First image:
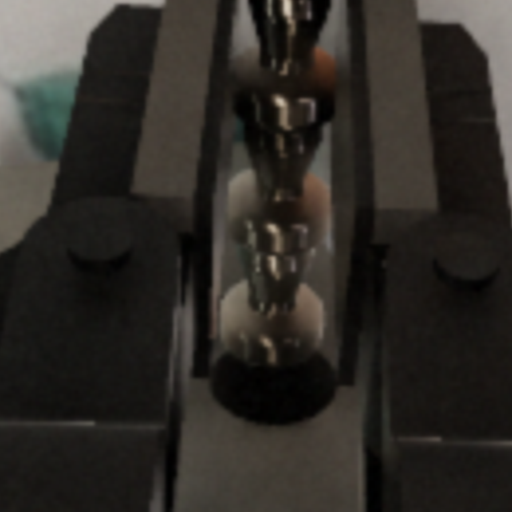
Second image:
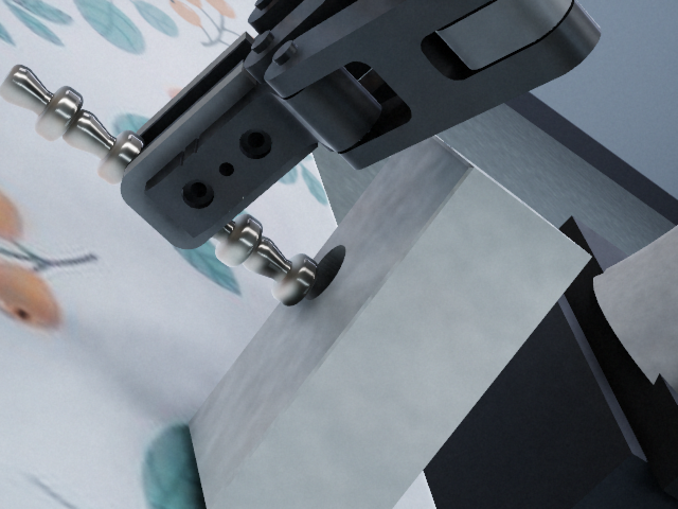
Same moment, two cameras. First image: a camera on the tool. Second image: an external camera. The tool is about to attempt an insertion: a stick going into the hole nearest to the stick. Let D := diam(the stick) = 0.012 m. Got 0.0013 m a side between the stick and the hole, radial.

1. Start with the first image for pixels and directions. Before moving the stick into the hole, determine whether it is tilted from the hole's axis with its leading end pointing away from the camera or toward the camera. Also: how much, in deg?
away, 0.4°
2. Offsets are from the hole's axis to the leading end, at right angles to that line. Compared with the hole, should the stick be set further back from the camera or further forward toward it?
Further forward
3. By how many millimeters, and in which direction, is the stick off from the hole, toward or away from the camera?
5 mm away from the camera
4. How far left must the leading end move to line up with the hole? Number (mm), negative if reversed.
-1
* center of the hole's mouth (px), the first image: [273, 380]
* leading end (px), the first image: [270, 340]
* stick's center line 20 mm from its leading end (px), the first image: [278, 199]
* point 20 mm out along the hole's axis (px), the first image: [279, 238]
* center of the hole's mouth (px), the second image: [324, 272]
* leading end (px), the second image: [305, 286]
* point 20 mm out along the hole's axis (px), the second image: [253, 223]
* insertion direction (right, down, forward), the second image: [0.77, 0.54, 0.33]
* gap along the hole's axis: 1 mm
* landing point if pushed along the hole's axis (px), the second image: [310, 290]
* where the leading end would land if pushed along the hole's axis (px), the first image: [270, 349]
